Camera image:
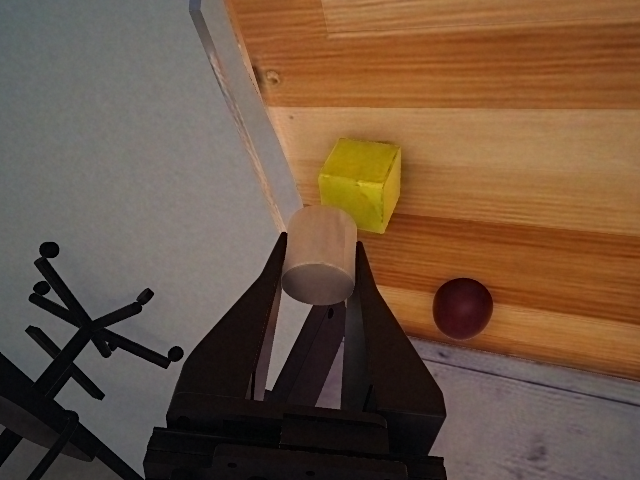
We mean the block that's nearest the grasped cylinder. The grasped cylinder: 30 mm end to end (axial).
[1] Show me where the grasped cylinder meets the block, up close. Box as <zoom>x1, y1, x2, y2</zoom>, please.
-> <zoom>260, 110, 460, 310</zoom>
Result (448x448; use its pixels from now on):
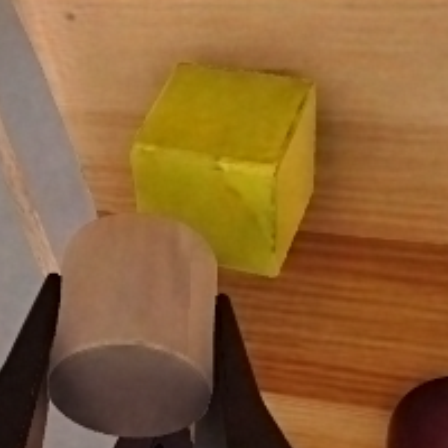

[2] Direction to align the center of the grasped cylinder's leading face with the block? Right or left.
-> right

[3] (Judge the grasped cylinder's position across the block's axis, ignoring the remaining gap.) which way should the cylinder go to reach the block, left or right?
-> right
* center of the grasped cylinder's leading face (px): x=139, y=262
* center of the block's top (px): x=203, y=216
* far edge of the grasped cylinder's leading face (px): x=118, y=308
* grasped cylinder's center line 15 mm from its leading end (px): x=134, y=325
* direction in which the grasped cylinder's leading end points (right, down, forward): [0.07, -0.76, 0.64]
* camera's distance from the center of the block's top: 21.9 cm
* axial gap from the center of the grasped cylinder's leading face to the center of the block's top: 16.4 mm
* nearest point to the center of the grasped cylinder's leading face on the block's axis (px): x=174, y=273
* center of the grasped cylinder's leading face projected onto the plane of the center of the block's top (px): x=169, y=206
